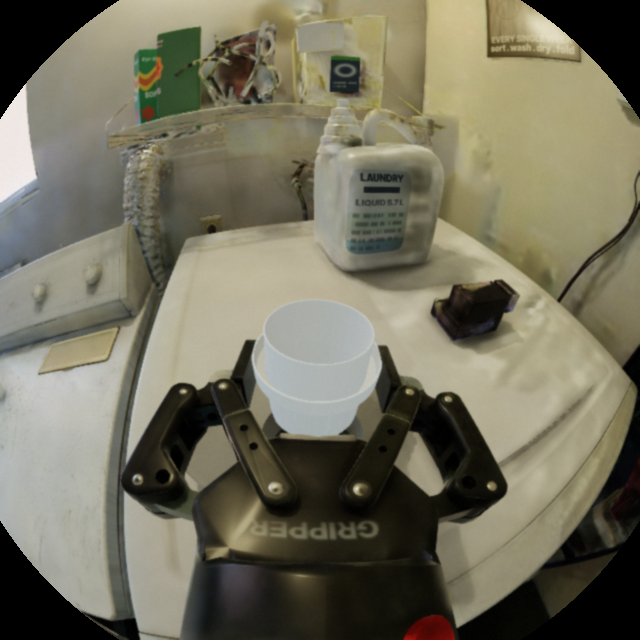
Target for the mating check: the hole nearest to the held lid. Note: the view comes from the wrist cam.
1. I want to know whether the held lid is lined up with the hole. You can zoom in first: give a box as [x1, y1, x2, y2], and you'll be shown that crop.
[160, 320, 450, 610]
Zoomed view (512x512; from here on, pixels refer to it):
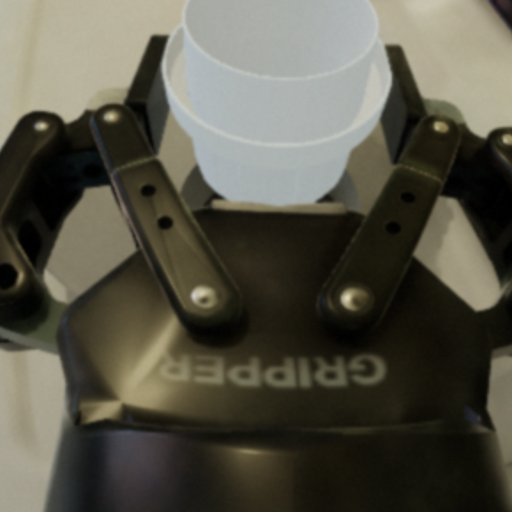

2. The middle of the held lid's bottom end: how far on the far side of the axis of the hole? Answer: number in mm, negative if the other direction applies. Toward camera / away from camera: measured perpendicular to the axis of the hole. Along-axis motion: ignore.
23

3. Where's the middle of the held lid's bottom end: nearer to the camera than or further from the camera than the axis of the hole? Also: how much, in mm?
23 mm further

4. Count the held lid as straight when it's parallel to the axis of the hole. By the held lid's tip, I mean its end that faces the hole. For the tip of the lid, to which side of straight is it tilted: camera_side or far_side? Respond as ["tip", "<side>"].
["tip", "camera_side"]

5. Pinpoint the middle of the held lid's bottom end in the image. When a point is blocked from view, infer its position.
(271, 149)

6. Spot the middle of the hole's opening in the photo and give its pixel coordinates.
(268, 207)

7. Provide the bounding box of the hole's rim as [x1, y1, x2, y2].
[177, 133, 359, 295]

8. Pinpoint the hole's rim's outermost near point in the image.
(273, 295)

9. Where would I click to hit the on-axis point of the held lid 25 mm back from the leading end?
(274, 105)

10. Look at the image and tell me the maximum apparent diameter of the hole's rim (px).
184

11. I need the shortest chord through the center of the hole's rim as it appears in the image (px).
162

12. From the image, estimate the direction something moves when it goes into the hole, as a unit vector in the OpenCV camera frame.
[0.00, 0.77, 0.64]

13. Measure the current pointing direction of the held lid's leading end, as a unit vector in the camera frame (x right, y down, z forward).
[-0.06, 0.83, 0.55]

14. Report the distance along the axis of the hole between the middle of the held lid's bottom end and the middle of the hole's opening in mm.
5 mm

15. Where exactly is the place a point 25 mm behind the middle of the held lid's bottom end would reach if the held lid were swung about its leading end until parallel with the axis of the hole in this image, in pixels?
(269, 111)

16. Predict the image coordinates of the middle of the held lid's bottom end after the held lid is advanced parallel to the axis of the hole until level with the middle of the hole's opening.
(271, 155)
